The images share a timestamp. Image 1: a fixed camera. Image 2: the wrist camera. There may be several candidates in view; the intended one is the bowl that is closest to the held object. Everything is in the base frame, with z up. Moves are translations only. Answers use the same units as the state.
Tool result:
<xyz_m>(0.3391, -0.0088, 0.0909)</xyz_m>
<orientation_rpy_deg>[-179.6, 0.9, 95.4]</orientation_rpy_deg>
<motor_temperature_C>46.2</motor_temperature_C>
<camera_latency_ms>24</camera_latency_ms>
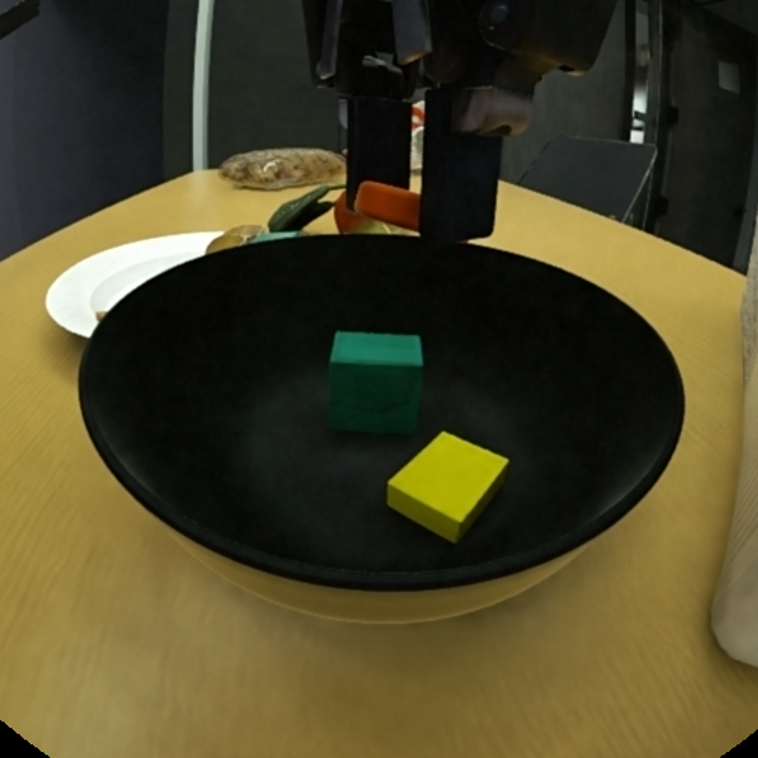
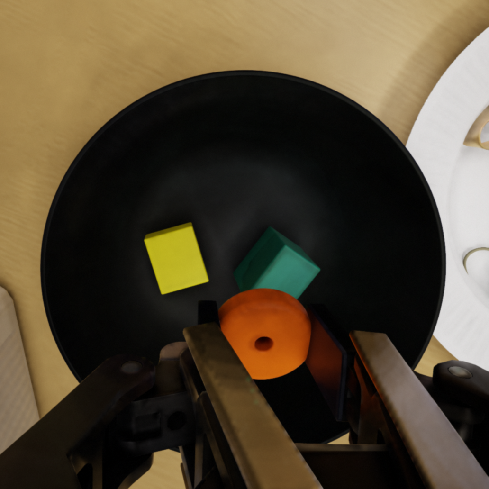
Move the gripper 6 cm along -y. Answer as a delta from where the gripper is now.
(0.0000, -0.0600, 0.0000)
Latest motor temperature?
46.2 C
